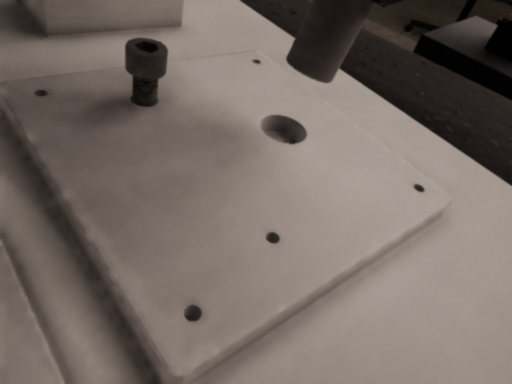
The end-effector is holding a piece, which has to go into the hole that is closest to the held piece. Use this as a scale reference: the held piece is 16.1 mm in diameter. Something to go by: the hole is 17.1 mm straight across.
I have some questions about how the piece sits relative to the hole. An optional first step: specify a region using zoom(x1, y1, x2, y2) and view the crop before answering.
zoom(240, 0, 450, 210)
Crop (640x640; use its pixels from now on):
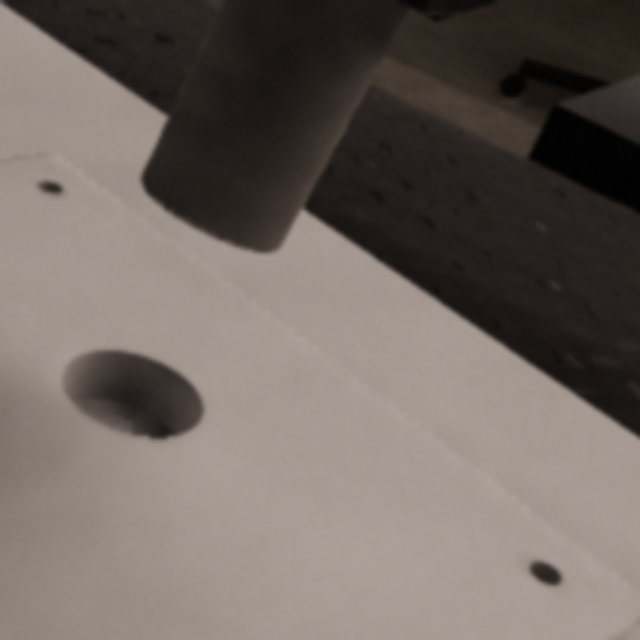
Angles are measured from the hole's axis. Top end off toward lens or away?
away
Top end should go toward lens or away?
toward
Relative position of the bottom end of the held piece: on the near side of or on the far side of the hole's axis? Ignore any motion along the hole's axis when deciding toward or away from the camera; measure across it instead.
Near side
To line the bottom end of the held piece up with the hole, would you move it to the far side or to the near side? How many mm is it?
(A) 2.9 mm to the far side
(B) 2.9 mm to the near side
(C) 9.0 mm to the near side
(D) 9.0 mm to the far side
A
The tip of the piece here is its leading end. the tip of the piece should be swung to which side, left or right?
right
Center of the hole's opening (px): (132, 391)
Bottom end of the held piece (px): (208, 216)
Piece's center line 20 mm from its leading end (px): (306, 22)
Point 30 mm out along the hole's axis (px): (211, 149)
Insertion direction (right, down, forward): [-0.22, 0.72, 0.66]
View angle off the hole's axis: 58°
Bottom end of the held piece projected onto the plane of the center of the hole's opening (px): (144, 408)
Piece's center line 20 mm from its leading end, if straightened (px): (275, 17)
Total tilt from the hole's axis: 14°
